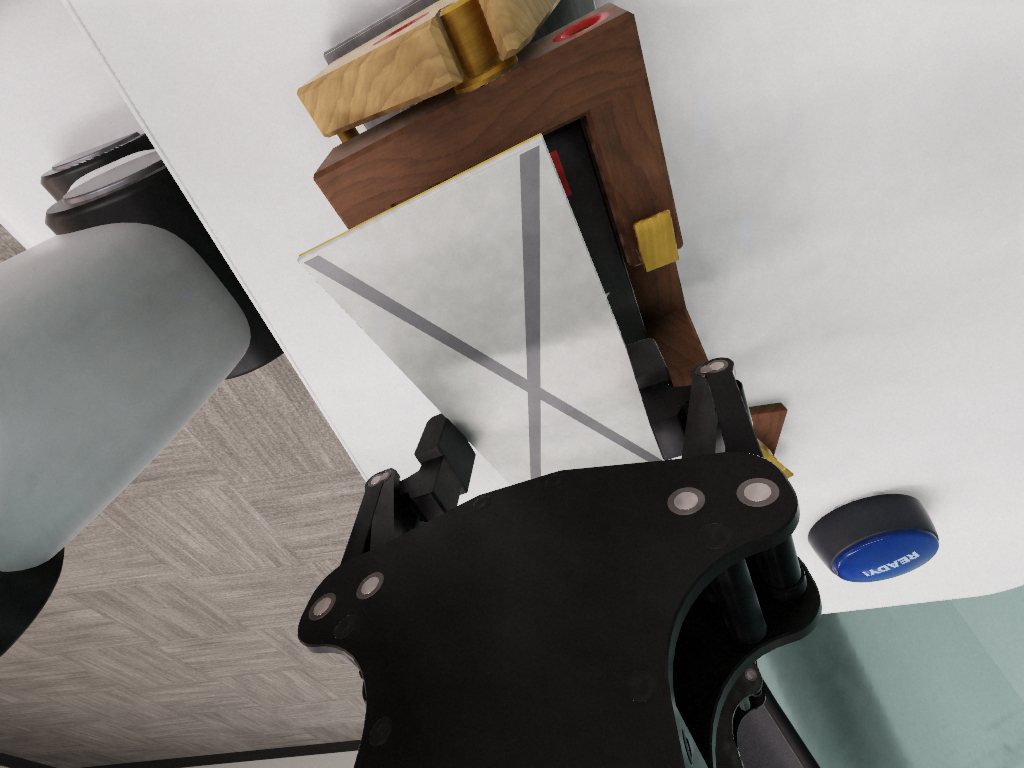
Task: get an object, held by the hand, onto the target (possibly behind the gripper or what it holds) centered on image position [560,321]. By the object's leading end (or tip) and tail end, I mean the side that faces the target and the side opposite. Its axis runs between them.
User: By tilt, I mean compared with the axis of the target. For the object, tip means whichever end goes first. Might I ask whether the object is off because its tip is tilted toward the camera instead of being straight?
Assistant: Yes
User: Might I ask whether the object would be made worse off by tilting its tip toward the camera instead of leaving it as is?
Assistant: Yes
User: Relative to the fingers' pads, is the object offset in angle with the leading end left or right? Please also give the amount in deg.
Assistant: Can't tell exactly from this view: probably between 24 deg left and 5 deg right. A closer look or another angle would help.
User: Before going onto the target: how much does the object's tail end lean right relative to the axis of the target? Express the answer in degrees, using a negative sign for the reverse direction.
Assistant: 1
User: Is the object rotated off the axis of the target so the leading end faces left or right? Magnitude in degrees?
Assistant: left, 1 deg
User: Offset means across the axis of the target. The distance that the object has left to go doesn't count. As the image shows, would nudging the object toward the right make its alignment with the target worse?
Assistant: No
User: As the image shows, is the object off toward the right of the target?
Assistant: No
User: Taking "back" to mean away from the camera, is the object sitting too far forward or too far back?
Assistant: too far forward
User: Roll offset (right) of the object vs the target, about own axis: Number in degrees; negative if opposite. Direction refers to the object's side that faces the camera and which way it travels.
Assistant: -1
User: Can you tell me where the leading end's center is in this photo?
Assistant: [533, 383]
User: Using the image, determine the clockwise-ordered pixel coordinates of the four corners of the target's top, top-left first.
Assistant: [400, 194], [578, 109], [670, 408], [549, 446]
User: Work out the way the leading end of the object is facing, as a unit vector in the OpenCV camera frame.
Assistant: [-0.08, -0.74, 0.67]
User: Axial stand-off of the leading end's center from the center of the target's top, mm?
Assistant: 43 mm
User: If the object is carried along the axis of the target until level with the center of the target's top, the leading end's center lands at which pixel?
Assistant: [524, 301]
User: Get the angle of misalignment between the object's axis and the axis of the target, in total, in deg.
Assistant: 7 deg
